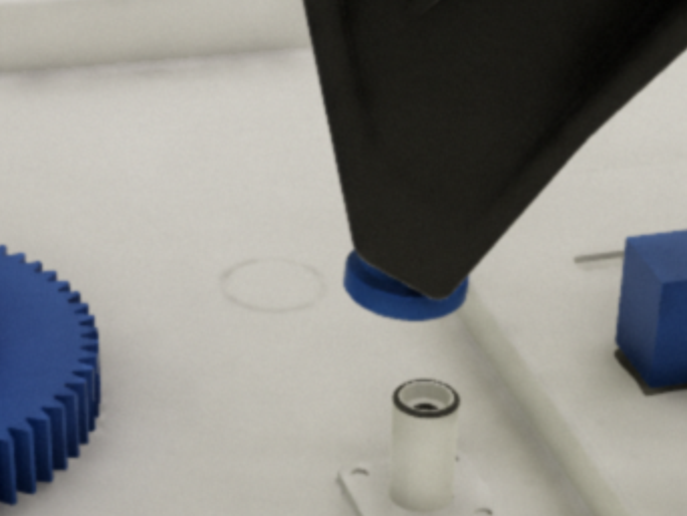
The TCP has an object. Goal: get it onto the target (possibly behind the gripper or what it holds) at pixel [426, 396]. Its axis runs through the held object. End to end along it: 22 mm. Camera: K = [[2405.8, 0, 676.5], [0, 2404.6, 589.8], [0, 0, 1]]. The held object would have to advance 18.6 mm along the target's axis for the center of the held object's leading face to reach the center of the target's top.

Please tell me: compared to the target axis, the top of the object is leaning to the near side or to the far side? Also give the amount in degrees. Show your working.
If it were straight, the object would be seen about 59° from end-on
It's seen about 61° from end-on
Its top leans 61 - 59 = 2° to the far side, so its lower end points to the near side
Answer: 2 deg to the far side
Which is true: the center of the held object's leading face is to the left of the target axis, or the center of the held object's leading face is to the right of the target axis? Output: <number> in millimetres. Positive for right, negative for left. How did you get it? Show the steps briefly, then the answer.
Lower end at (404, 291), target at (426, 396)
Gap along the axis ≈ 18.6 mm
Pushed straight on, it lands at (398, 422)
Its miss has a component of 26.7 px left
Scale that way ≈ 8.11 px/mm
Offset = 26.7 / 8.11 = 3.3 mm
Answer: -3.3
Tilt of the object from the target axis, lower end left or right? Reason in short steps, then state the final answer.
Lower end at (404, 291)
10 mm back along its center line: (412, 216)
If it were straight, that would be at (408, 216)
The difference has a component of 4.5 px right
At about 8.69 px/mm, that's 4.5 / 8.69 = 0.5 mm
Its top leans asin(0.5 / 10) = 3° that way, so its lower end points left
Answer: left
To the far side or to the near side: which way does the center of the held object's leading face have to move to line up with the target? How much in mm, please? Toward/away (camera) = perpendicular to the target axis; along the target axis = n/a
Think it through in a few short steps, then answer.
Lower end at (404, 291), target at (426, 396)
Gap along the axis ≈ 18.6 mm
Pushed straight on, it lands at (398, 422)
Its miss has a component of 27.6 px to the near side
Scale that way ≈ 4.44 px/mm
Offset = 27.6 / 4.44 = 6.2 mm
Answer: 6.2 mm to the far side
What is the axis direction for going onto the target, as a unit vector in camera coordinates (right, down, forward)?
[-0.11, 0.79, 0.60]
